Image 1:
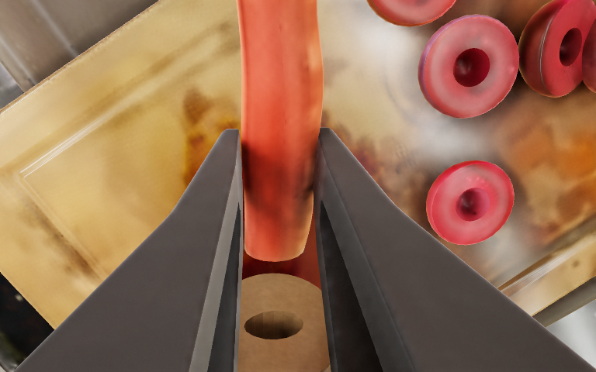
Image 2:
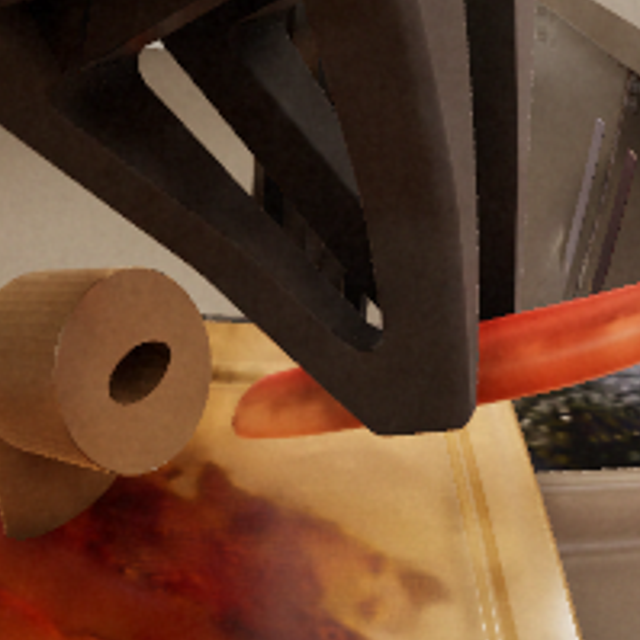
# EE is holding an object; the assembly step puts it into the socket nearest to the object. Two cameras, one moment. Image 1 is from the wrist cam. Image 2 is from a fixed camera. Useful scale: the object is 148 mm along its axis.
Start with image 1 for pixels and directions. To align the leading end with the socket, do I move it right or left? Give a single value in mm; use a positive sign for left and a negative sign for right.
0.1
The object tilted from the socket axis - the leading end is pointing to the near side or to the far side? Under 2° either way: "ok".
Far side
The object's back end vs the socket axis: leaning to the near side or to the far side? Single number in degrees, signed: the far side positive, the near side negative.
-13
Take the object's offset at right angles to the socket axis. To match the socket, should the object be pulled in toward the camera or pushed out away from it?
Pulled in
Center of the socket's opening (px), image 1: (273,324)
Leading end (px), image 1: (276,250)
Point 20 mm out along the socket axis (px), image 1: (275,280)
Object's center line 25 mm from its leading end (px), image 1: (278,195)
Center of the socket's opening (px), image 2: (141,371)
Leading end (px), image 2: (254,408)
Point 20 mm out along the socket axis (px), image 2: (220,379)
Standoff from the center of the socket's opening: 25.9 mm
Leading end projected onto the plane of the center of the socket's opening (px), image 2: (148,396)
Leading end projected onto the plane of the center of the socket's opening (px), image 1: (274,310)
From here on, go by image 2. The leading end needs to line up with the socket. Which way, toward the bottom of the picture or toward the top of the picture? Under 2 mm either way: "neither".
Up
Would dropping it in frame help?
No
